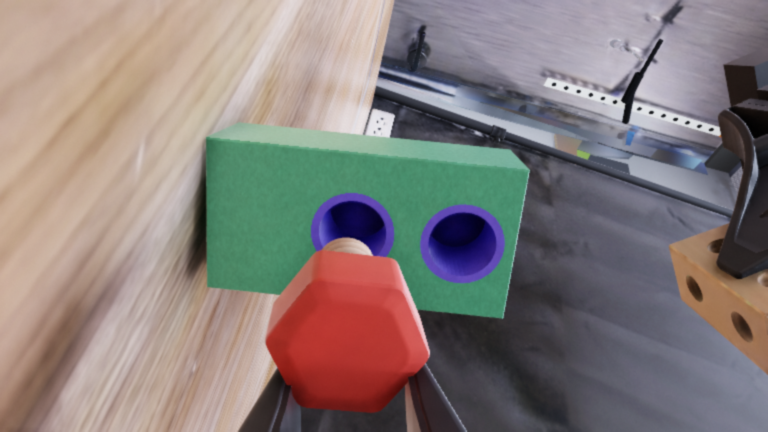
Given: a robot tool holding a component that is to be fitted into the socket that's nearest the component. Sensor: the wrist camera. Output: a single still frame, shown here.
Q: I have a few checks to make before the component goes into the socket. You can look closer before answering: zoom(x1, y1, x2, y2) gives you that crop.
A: zoom(210, 162, 480, 432)
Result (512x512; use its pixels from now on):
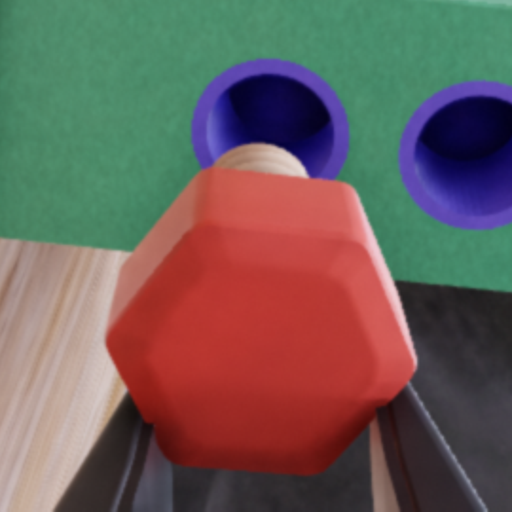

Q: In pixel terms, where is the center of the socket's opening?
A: [270, 135]

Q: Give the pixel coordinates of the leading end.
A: [257, 190]

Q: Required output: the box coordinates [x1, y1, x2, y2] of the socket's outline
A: [206, 74, 333, 194]

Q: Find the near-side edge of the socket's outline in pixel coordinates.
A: [287, 76]

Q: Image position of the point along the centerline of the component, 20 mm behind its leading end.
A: [260, 276]

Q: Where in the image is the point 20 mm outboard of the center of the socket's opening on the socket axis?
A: [252, 194]

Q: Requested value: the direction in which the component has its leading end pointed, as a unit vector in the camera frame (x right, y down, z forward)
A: [-0.08, -0.33, 0.94]

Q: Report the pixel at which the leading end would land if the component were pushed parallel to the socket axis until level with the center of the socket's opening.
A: [273, 135]
